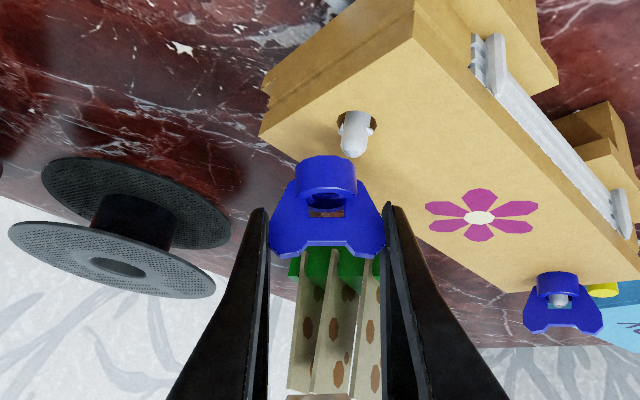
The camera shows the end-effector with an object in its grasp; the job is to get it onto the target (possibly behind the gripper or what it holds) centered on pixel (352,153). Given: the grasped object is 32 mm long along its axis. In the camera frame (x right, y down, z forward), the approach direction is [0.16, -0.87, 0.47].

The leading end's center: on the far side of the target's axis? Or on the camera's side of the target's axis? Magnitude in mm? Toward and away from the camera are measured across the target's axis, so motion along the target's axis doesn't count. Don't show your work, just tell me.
far side, 3.8 mm
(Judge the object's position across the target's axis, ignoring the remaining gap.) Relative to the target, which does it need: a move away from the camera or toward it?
toward
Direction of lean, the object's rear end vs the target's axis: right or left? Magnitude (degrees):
right, 10.2°
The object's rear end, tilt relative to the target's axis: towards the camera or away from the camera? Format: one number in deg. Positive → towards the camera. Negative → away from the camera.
-4.5
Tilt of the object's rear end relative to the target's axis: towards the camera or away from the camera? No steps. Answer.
away
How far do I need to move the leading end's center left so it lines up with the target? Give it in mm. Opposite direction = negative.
-8.4
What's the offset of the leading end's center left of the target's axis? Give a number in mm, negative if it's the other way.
8.4
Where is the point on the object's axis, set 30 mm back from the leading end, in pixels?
(326, 251)
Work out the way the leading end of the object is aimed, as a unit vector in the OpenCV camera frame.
[-0.01, -0.92, 0.40]
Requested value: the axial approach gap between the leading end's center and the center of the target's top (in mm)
5.6 mm
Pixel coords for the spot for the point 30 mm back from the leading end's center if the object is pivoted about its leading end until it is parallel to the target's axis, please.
(310, 247)
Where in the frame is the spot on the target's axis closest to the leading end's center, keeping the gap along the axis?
(350, 167)
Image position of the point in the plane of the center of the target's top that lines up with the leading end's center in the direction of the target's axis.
(327, 156)
